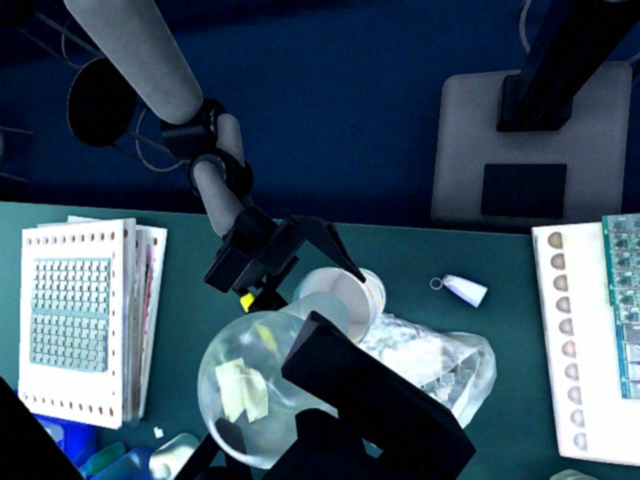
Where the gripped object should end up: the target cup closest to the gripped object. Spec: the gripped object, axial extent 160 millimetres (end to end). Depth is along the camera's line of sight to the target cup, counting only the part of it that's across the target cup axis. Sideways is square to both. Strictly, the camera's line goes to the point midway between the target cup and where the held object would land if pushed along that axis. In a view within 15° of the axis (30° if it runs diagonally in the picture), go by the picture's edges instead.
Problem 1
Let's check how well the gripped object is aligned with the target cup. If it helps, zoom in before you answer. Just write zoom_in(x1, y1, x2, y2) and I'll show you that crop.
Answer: zoom_in(130, 170, 420, 460)
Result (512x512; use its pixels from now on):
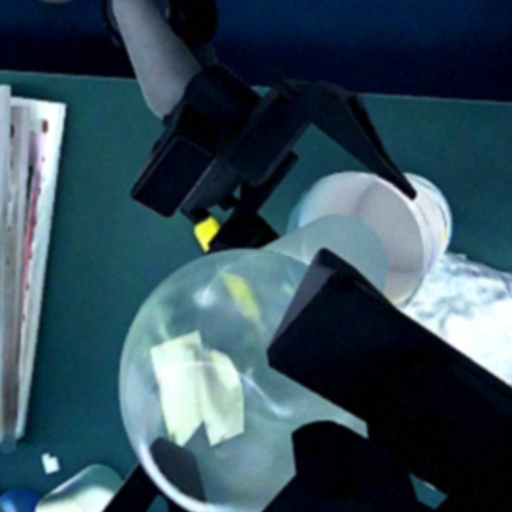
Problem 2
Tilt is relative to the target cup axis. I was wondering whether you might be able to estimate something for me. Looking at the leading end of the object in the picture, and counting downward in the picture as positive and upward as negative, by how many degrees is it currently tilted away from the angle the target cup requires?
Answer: -8°
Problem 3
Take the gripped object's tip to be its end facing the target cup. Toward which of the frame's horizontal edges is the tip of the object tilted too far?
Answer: Toward the top edge
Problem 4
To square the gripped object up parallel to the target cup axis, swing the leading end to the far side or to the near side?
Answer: near side
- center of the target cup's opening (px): (351, 248)
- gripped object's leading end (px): (339, 262)
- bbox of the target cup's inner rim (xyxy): [286, 175, 423, 321]
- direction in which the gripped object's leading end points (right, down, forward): [0.22, -0.05, 0.97]
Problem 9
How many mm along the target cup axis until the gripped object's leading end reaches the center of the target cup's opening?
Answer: Unclear at this size: probably 17 to 52 mm. A closer look would settle it.
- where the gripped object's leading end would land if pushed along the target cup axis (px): (353, 254)
